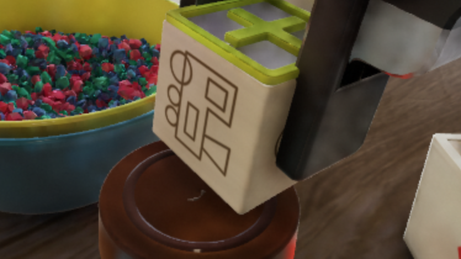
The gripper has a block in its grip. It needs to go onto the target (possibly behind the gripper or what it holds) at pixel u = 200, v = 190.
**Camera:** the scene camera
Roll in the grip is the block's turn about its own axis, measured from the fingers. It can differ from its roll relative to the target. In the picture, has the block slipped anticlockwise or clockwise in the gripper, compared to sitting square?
anticlockwise

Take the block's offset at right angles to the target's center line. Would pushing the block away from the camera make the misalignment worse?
Yes

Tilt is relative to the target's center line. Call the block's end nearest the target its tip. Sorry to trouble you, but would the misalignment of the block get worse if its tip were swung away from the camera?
Yes

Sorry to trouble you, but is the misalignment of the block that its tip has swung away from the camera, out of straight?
Yes

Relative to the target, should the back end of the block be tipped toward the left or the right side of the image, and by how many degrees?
Toward the left side, 4 degrees

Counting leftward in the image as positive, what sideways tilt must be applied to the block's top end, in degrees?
4°

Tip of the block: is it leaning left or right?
Left.

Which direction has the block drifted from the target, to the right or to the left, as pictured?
It has drifted to the right.

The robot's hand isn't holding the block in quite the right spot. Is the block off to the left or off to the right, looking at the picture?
It's off to the right.
